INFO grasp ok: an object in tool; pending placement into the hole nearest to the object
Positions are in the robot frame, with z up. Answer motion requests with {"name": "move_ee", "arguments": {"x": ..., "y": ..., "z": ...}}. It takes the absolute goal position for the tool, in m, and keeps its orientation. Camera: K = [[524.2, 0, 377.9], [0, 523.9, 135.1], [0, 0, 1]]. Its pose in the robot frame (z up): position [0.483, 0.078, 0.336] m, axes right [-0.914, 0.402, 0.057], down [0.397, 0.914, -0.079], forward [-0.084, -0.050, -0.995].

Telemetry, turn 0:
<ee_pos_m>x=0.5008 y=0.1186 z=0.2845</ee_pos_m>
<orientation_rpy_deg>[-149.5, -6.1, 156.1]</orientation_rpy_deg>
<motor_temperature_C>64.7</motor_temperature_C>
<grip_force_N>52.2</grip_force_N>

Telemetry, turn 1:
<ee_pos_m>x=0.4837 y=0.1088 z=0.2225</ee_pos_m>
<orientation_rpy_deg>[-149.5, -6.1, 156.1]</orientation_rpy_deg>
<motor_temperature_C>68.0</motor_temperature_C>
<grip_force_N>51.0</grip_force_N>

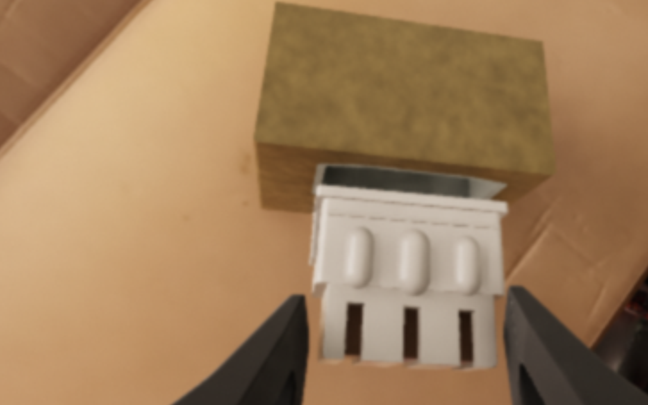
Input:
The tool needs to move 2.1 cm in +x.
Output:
{"name": "move_ee", "arguments": {"x": 0.5047, "y": 0.1088, "z": 0.2225}}
